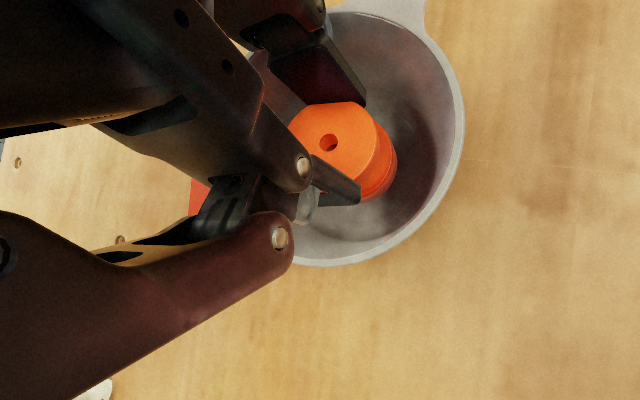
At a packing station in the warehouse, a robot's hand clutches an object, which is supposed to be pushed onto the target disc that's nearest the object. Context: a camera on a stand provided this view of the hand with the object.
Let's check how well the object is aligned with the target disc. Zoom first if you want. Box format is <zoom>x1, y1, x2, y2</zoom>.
<zoom>260, 60, 420, 220</zoom>
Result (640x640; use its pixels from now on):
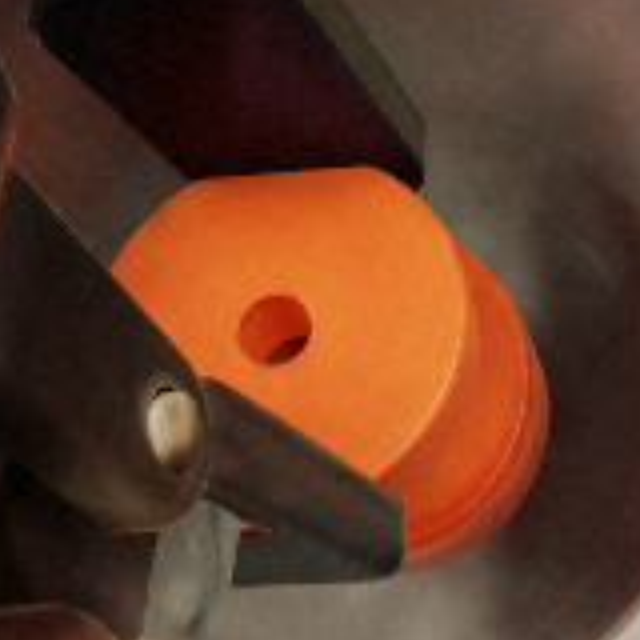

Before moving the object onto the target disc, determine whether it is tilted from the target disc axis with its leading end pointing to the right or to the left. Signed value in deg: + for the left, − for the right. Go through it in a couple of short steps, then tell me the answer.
Leading end at [293, 367]
10 mm back along its center line: [268, 326]
If it were straight, that would be at [262, 341]
The difference has a component of 5.5 px to the right
At about 10.1 px/mm, that's 5.5 / 10.1 = 0.5 mm
Its back end leans asin(0.5 / 10) = 3° that way, so its leading end points to the left
Answer: 3

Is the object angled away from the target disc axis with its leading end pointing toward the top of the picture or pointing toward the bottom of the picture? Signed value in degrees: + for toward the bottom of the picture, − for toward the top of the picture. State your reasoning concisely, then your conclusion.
Leading end at [293, 367]
10 mm back along its center line: [268, 326]
If it were straight, that would be at [262, 341]
The difference has a component of 15.0 px toward the top of the picture
At about 10.31 px/mm, that's 15.0 / 10.31 = 1.5 mm
Its back end leans asin(1.5 / 10) = 9° that way, so its leading end points toward the bottom of the picture
Answer: 9

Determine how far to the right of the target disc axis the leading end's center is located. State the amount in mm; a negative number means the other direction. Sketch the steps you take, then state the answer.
Leading end at [293, 367], target disc at [354, 387]
Gap along the axis ≈ 9.2 mm
Pushed straight on, it lands at [318, 388]
Its miss has a component of 36.6 px to the left
Scale that way ≈ 8.97 px/mm
Offset = 36.6 / 8.97 = 4.1 mm
Answer: -4.1

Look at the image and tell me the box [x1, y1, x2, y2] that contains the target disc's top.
[193, 219, 533, 559]

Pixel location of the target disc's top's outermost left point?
[191, 400]

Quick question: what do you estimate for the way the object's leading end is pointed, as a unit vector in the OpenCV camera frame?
[0.28, 0.25, 0.93]
